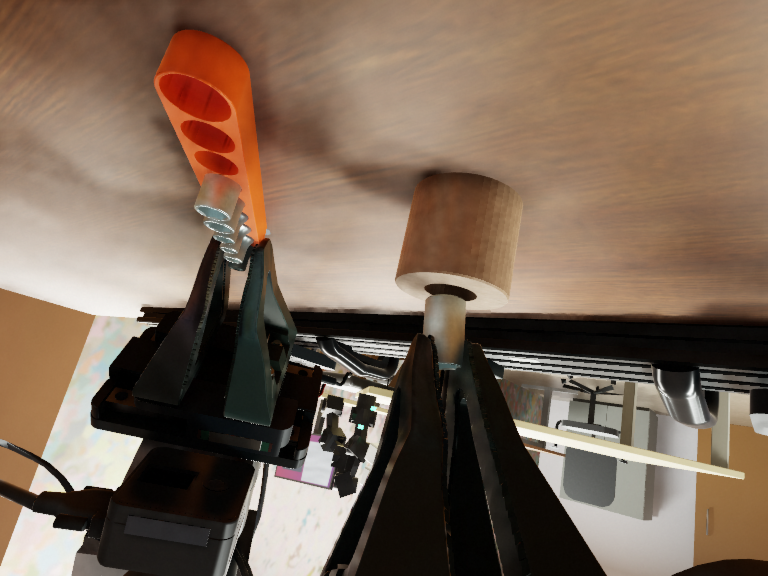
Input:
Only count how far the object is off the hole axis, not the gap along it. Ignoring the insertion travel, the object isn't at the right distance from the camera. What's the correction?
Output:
Bring it closer to the camera.

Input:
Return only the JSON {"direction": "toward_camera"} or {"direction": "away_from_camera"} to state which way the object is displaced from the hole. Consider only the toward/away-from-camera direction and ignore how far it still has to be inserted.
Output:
{"direction": "away_from_camera"}

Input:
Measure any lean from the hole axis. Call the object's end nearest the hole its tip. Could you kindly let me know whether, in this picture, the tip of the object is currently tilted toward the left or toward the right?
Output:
The tip is tilted toward the left.

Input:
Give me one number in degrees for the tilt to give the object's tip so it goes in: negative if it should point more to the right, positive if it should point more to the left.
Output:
-7°

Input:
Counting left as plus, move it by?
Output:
-1 mm

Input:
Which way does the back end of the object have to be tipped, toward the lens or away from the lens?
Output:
Away from the lens
